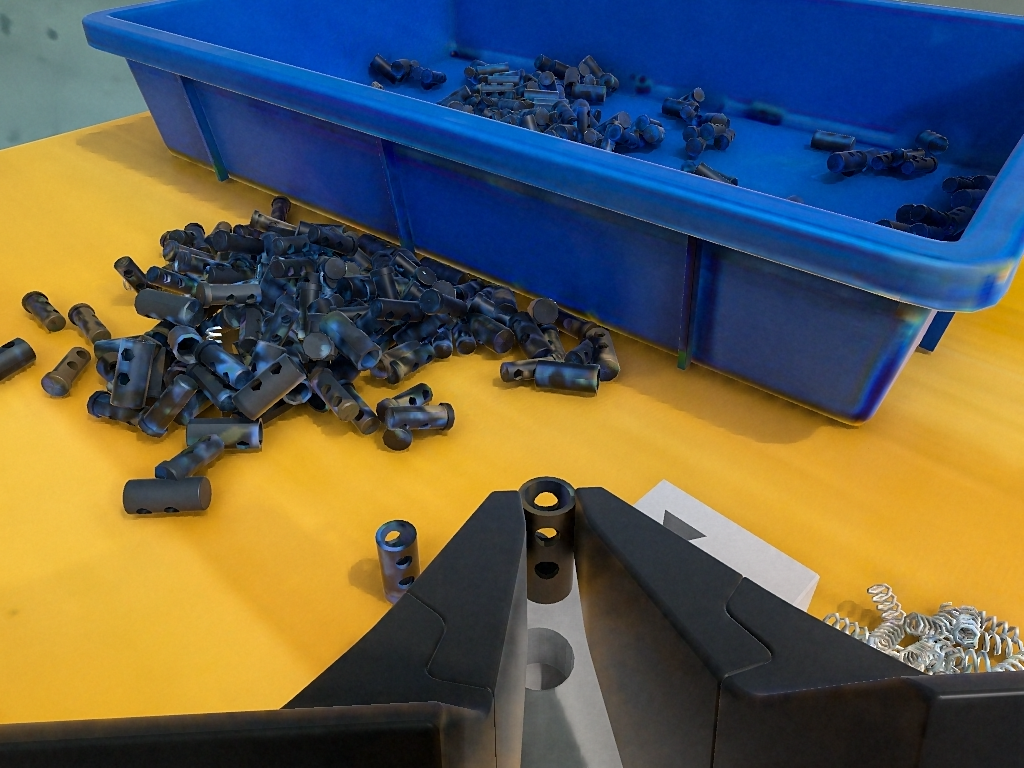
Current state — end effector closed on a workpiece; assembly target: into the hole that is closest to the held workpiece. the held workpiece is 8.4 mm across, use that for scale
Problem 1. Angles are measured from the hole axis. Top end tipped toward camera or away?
away
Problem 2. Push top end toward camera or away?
toward
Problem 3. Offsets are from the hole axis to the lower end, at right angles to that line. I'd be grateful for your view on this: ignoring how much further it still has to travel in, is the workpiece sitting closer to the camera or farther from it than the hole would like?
farther
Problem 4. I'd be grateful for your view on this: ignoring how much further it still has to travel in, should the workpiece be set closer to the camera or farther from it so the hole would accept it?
closer
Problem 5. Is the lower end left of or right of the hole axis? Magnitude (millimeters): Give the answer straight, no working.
right, 0.6 mm
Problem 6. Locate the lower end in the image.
[545, 584]
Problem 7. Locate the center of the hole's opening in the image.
[539, 657]
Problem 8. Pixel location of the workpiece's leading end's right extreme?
[572, 585]
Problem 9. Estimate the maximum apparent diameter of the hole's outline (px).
69 px
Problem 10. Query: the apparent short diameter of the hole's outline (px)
62 px
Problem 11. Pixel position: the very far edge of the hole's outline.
[540, 627]
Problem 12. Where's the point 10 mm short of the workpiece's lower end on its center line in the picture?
[546, 537]
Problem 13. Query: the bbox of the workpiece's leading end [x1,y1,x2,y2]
[518, 564, 572, 606]
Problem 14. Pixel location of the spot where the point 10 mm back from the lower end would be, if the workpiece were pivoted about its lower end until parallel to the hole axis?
[546, 541]
